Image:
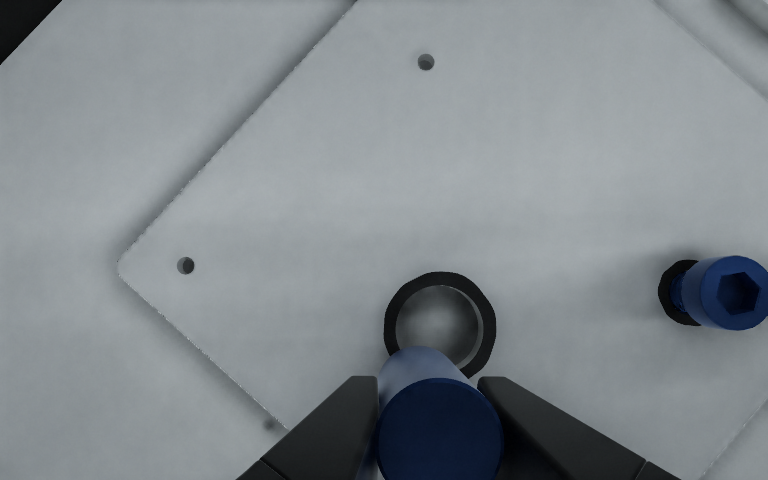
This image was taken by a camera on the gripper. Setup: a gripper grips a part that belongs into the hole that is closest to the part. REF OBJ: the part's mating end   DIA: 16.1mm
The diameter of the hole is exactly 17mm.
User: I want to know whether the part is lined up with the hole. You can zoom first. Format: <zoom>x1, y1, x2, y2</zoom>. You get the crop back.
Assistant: <zoom>290, 170, 600, 480</zoom>
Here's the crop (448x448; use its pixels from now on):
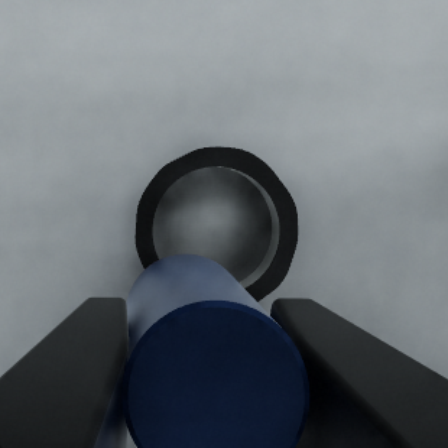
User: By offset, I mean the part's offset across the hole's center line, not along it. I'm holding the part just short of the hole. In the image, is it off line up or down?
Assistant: down
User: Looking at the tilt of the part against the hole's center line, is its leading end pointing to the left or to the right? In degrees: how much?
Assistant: Right, 0.7 degrees
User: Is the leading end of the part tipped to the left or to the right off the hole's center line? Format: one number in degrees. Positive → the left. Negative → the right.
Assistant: -0.7
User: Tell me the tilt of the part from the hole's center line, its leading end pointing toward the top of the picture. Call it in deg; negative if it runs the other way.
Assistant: -0.4
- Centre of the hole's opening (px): (216, 230)
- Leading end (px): (185, 314)
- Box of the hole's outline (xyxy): [152, 166, 280, 295]
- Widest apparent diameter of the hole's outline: 130 px
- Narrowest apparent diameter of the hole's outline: 127 px
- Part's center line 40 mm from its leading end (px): (207, 371)
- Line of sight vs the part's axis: 8.0 degrees
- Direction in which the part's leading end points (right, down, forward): [0.00, 0.07, 1.00]
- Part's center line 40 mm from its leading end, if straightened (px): (212, 374)
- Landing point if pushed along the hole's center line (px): (185, 314)
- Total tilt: 0.8 degrees
